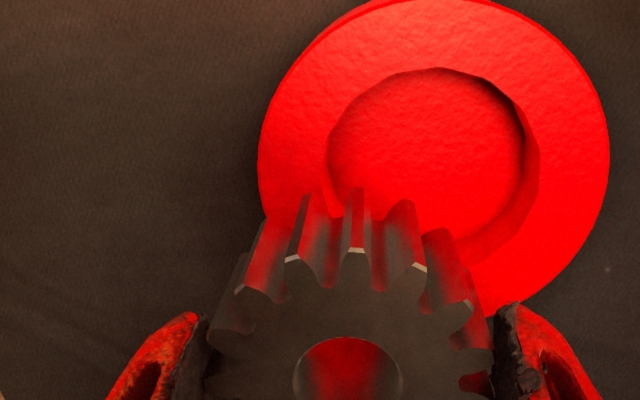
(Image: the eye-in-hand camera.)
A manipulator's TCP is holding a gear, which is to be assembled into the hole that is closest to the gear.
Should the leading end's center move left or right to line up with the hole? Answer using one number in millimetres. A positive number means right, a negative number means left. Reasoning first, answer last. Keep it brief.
Leading end at (351,297), hole at (428,176)
Gap along the axis ≈ 27.0 mm
Pushed straight in, it lands at (356,237)
Its miss has a component of 75.2 px left
Scale that way ≈ 4.72 px/mm
Offset = 75.2 / 4.72 = 15.9 mm
Final answer: +15.9
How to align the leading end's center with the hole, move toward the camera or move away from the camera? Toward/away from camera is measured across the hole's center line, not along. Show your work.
Leading end at (351,297), hole at (428,176)
Gap along the axis ≈ 27.0 mm
Pushed straight in, it lands at (356,237)
Its miss has a component of 57.0 px away from the camera
Scale that way ≈ 4.38 px/mm
Offset = 57.0 / 4.38 = 13.0 mm
Final answer: toward
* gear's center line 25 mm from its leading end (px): (347,382)
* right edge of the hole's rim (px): (541,171)
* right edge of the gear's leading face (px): (472,292)
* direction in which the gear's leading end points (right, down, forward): [0.07, -0.35, 0.94]
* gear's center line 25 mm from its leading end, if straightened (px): (344,382)
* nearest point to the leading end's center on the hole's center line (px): (440,226)
